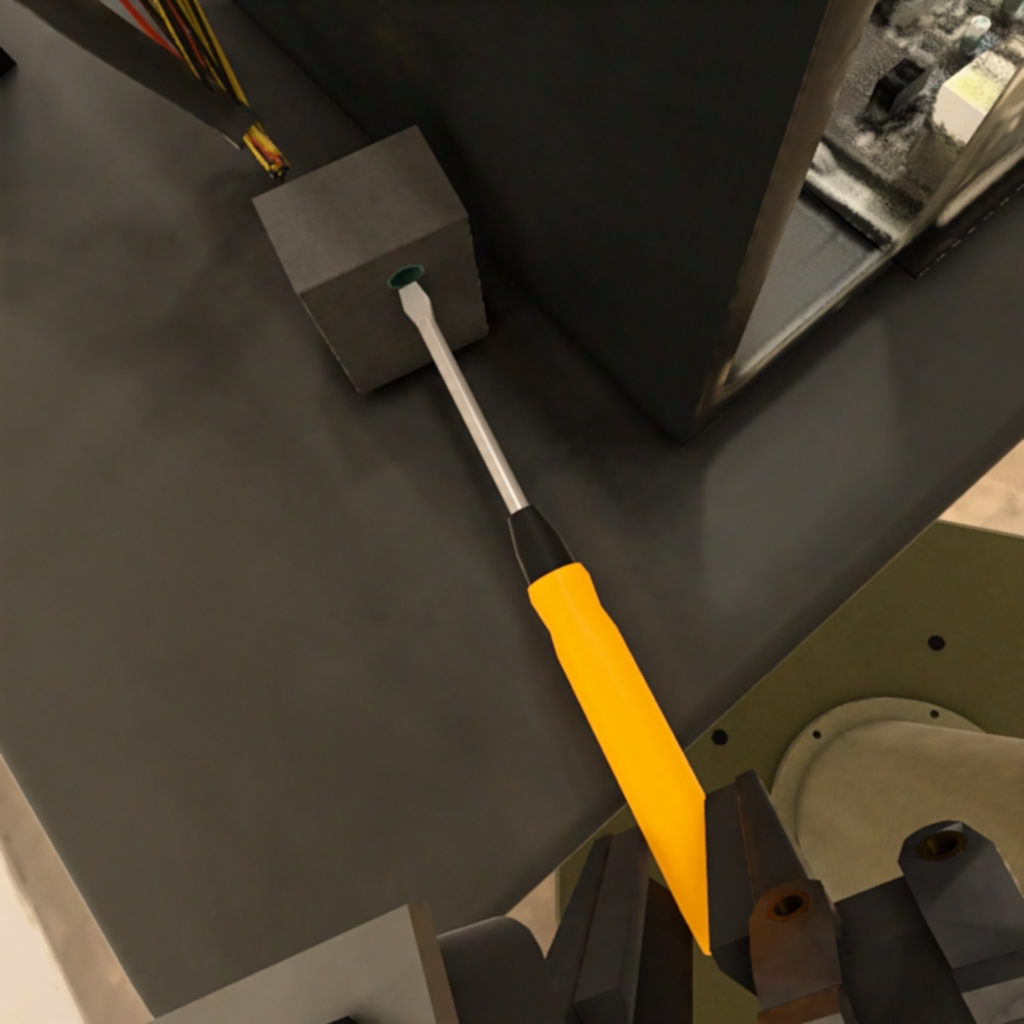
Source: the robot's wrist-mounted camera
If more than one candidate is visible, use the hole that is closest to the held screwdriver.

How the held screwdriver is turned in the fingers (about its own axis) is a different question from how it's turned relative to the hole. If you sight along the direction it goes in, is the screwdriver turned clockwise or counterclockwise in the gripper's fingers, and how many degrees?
Clockwise, 11 degrees
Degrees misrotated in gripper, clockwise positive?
+11°
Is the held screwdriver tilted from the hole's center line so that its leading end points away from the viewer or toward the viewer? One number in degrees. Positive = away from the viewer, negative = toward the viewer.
2
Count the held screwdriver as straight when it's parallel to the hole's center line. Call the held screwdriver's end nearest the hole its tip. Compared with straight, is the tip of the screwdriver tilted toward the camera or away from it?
The tip is tilted 2° away from the camera.
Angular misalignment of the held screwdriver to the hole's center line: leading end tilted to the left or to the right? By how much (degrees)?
1° right
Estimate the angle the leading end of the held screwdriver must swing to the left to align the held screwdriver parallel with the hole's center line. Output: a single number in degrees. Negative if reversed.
1
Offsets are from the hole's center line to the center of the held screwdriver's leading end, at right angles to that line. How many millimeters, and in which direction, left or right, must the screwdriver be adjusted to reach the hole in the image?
0.9 mm, right
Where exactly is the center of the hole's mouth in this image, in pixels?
(406, 276)
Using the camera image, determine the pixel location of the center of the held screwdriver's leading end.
(407, 286)
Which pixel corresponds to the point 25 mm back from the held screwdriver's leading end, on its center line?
(443, 358)
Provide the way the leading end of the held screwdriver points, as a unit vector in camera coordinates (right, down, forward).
[-0.43, -0.86, 0.29]
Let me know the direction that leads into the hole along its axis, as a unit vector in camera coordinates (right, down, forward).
[-0.45, -0.86, 0.26]
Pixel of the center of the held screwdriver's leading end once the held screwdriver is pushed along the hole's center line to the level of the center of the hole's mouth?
(404, 281)
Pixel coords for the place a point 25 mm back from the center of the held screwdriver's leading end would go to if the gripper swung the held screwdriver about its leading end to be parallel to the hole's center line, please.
(445, 358)
